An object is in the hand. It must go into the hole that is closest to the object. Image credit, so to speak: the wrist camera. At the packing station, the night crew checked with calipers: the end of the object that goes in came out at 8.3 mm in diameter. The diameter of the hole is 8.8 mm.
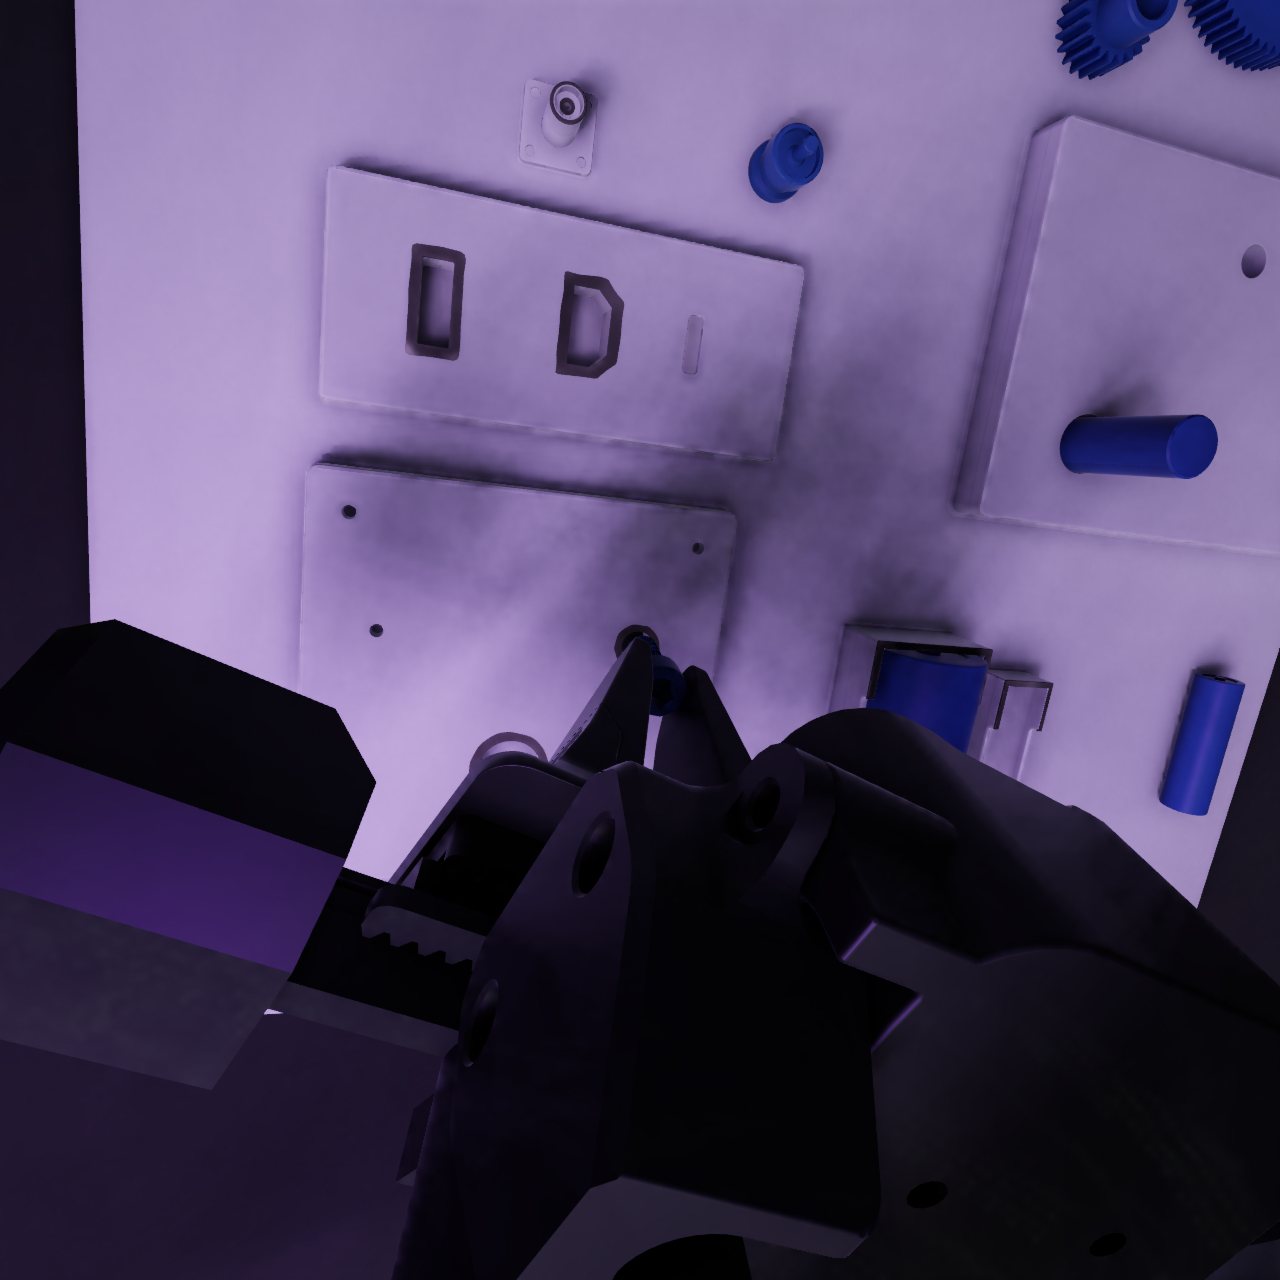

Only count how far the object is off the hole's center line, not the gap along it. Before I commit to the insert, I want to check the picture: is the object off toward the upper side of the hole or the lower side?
It's off toward the upper side in the picture.

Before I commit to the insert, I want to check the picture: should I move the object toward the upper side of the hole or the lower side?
Move it toward the lower side in the picture.

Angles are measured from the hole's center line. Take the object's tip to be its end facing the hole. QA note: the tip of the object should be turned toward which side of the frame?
Left

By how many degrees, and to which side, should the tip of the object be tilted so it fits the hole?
7° to the left

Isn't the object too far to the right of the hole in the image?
No

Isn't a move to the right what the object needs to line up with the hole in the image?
Yes

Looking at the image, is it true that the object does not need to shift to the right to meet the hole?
No

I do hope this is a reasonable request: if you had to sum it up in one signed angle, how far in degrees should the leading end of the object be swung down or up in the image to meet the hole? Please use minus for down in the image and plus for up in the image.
-5°

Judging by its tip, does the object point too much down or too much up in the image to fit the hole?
up
